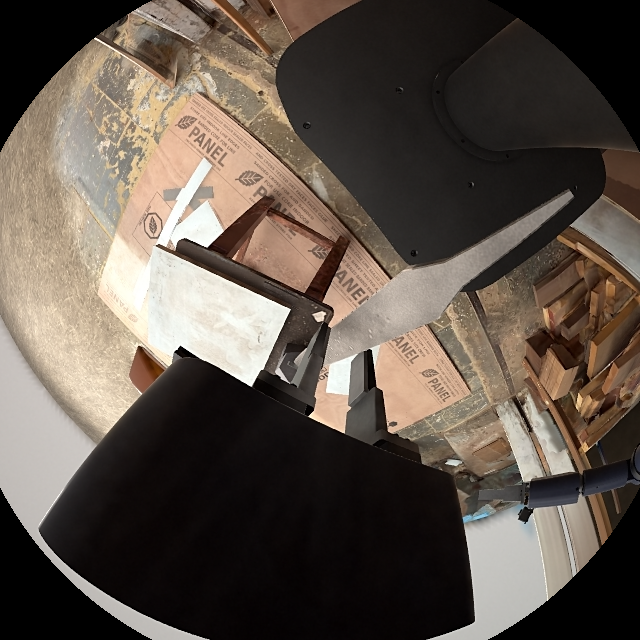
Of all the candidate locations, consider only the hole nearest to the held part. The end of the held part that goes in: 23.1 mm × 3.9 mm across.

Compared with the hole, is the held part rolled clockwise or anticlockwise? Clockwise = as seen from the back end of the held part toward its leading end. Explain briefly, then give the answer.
Across its leading end, its midline runs from (294, 360) to (302, 371)
Matched to the hole, that would run from (292, 363) to (304, 369)
So it's rolled about 25° clockwise
So: Clockwise
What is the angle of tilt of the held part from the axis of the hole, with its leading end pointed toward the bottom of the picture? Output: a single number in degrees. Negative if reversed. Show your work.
Leading end at (298, 366)
50 mm back along its center line: (306, 361)
If it were straight, that would be at (307, 360)
The difference has a component of 1.3 px toward the bottom of the picture
At about 0.8 px/mm, that's 1.3 / 0.8 = 1.6 mm
Its back end leans asin(1.6 / 50) = 2° that way, so its leading end points toward the top of the picture
So: -2
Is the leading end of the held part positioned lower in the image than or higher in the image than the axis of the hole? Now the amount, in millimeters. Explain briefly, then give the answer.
Leading end at (298, 366), hole at (296, 367)
Gap along the axis ≈ 10.3 mm
Pushed straight in, it lands at (296, 367)
Its miss has a component of 0.4 px toward the bottom of the picture
Scale that way ≈ 0.68 px/mm
Offset = 0.4 / 0.68 = 0.6 mm
So: 0.6 mm lower
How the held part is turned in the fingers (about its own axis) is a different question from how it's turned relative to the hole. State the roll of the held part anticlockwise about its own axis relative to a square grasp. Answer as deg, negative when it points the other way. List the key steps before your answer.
Across its leading end, its midline runs from (294, 360) to (302, 371)
Square in the fingers, that would run from (292, 363) to (304, 369)
So it's rolled about 24° clockwise
So: -24
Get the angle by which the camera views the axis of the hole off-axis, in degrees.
15
